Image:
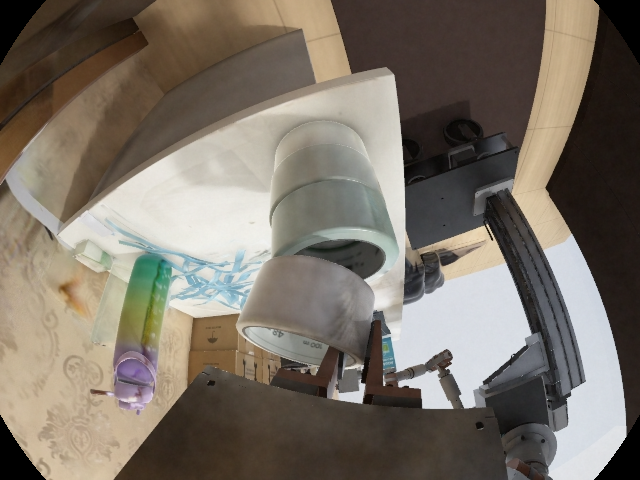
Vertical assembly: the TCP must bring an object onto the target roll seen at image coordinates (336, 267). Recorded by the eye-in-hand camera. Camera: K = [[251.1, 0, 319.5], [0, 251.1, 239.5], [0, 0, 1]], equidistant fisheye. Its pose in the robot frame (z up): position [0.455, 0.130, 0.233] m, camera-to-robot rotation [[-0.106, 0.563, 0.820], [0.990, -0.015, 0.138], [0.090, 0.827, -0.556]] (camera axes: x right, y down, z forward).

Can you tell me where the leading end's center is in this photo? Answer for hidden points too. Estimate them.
(315, 290)
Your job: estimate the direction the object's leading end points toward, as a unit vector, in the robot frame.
[0.06, 0.34, -0.94]
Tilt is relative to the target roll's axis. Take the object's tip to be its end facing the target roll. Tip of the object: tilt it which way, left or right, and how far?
18.7° to the left
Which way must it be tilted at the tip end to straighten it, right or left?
left
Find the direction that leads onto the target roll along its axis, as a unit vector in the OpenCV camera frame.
[-0.09, -0.83, 0.56]
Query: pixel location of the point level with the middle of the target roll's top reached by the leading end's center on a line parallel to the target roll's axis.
(313, 267)
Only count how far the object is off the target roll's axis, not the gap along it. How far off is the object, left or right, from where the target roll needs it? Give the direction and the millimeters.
18.0 mm left
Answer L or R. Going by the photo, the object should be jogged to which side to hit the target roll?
R
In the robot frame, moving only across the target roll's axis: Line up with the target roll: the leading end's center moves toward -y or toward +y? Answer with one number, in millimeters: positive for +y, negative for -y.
18.4
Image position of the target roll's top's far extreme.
(336, 291)
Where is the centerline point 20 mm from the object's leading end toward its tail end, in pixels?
(308, 314)
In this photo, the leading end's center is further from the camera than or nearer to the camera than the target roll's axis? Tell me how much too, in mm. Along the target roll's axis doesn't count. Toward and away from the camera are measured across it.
3.8 mm nearer
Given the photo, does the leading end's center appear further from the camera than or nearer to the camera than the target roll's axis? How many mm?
3.8 mm nearer
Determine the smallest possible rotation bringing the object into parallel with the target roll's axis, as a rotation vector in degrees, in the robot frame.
[-20, 3, 0]
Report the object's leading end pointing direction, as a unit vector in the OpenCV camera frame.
[0.24, -0.75, 0.62]
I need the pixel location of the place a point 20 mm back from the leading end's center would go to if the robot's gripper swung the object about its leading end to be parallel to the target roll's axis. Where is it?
(318, 315)
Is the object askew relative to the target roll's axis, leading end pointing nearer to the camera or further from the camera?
Further
